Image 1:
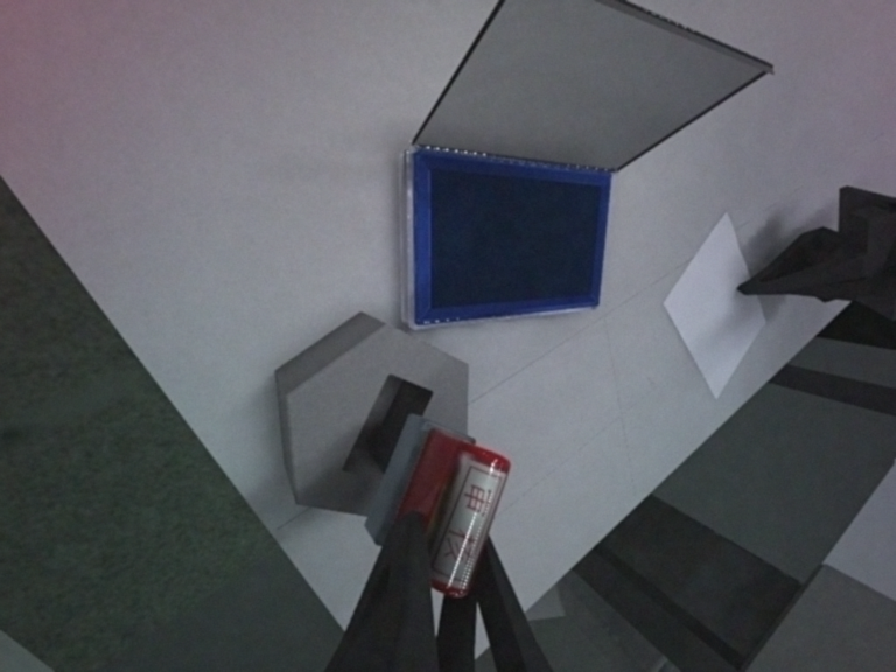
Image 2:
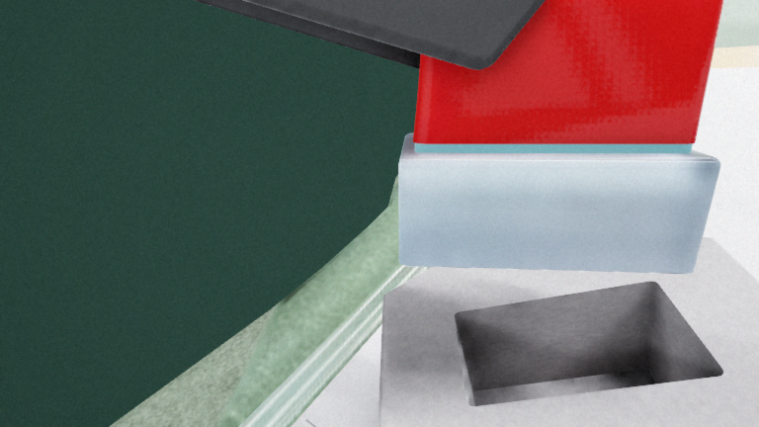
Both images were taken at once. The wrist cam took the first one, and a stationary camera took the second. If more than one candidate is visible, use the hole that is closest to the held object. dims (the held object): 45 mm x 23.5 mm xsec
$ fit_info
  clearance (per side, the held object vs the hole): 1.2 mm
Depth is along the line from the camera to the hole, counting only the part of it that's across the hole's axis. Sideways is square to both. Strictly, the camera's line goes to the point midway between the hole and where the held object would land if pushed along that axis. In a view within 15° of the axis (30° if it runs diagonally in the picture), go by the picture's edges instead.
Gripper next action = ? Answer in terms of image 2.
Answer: Tilt the held object's rear end 10° left and 16° to the near side, pivoting on its leading end. Move the held object 6.4 mm right and 3.3 mm to the far side. Then slide it straight in.
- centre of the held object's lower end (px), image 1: [413, 477]
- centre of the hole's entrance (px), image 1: [389, 429]
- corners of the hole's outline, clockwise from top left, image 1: [389, 373], [434, 391], [390, 482], [340, 470]
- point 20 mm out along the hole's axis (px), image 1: [407, 449]
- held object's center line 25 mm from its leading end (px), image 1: [437, 494]
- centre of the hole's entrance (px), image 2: [568, 339]
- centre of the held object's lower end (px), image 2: [526, 240]
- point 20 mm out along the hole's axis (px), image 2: [565, 269]
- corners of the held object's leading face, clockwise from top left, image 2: [404, 216], [628, 220], [697, 275], [398, 266]
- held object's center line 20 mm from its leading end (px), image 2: [538, 129]
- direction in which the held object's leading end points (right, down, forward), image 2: [0.02, 0.94, 0.34]
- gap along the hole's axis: 30.1 mm
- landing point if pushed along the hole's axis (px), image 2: [538, 350]
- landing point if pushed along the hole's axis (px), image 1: [386, 444]
